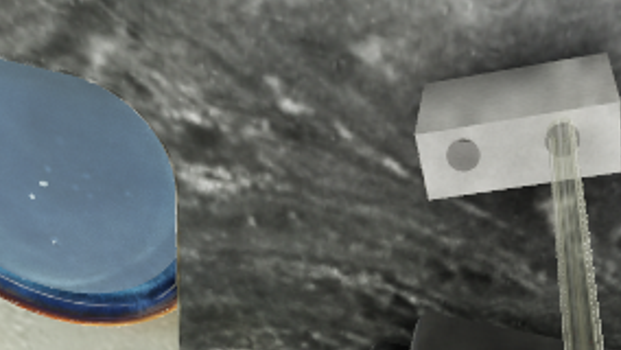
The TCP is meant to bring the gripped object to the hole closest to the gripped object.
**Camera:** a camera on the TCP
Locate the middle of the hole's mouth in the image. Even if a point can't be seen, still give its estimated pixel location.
(562,140)
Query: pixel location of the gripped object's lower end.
(561,129)
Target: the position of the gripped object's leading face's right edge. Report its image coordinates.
(575,126)
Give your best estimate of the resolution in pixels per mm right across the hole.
2.9
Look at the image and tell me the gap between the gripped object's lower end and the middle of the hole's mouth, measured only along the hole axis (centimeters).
0.20
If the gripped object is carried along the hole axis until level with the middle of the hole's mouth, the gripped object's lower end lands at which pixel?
(560,127)
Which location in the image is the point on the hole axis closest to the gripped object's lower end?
(562,142)
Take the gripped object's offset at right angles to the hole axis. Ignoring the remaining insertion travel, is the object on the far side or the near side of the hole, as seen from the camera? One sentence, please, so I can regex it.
It is on the near side.
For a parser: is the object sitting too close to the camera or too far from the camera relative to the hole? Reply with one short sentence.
It is too close to the camera.
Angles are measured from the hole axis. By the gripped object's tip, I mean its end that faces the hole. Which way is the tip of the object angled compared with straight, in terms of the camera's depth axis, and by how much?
Toward the camera, 5°
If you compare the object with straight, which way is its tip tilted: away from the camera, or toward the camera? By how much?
Toward the camera, 5 degrees
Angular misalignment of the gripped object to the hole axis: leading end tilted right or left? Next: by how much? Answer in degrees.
1° right
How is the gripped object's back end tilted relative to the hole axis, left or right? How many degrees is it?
1° left
